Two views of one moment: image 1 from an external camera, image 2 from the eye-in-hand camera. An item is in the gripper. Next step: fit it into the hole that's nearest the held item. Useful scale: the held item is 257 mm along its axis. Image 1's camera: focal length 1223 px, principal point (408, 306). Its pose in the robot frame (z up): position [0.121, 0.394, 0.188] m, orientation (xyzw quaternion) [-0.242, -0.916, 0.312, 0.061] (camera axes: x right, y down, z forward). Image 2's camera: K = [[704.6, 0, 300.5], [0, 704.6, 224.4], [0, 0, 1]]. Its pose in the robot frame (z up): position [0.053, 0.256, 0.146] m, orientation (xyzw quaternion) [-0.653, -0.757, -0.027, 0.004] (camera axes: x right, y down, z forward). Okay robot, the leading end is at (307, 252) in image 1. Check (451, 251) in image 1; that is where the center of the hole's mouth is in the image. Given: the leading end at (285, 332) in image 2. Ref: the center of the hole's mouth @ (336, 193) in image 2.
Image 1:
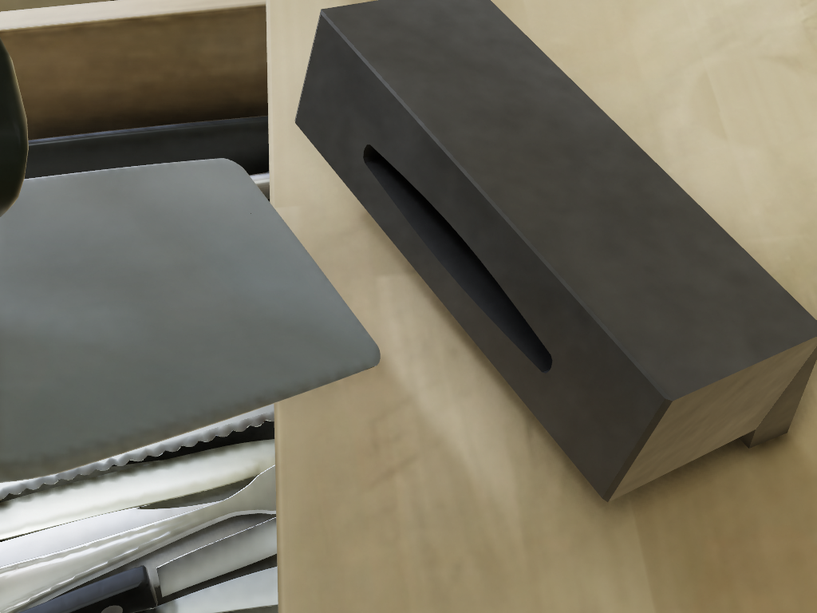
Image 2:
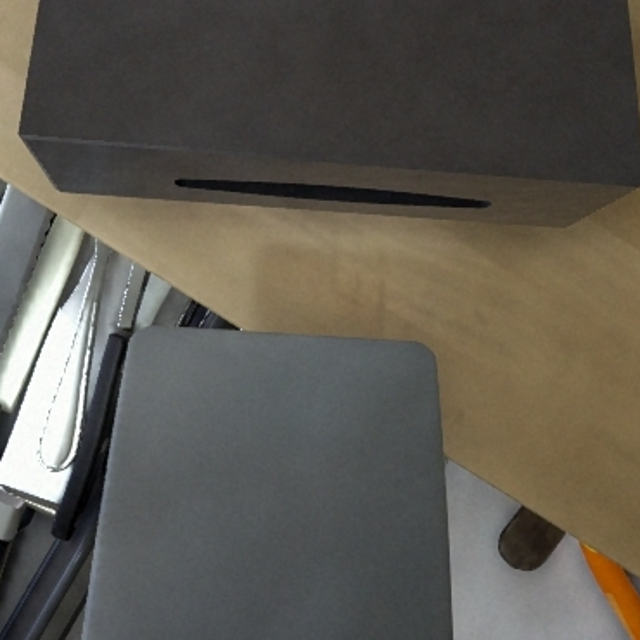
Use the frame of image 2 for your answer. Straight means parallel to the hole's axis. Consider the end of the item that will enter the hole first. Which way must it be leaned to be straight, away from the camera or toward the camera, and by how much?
Toward the camera, 4°

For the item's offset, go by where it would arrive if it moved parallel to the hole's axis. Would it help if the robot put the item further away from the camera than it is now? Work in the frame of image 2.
Yes

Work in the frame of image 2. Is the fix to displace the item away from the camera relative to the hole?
Yes

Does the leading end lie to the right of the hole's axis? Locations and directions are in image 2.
no

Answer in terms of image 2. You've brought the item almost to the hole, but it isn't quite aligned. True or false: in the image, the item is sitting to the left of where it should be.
True

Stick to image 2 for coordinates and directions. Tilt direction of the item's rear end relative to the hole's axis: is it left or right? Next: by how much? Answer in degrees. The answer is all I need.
0 degrees
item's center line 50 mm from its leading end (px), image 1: (35, 314)
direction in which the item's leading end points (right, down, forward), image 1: [0.78, -0.22, 0.59]
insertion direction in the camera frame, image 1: [0.80, -0.26, 0.54]
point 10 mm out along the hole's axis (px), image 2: (334, 245)
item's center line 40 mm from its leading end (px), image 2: (275, 584)
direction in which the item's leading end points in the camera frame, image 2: [0.03, -0.94, 0.34]
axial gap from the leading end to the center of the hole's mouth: 26.8 mm
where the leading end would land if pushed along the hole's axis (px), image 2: (292, 189)
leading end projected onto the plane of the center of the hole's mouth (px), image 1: (427, 217)

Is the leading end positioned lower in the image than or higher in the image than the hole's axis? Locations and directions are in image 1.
higher
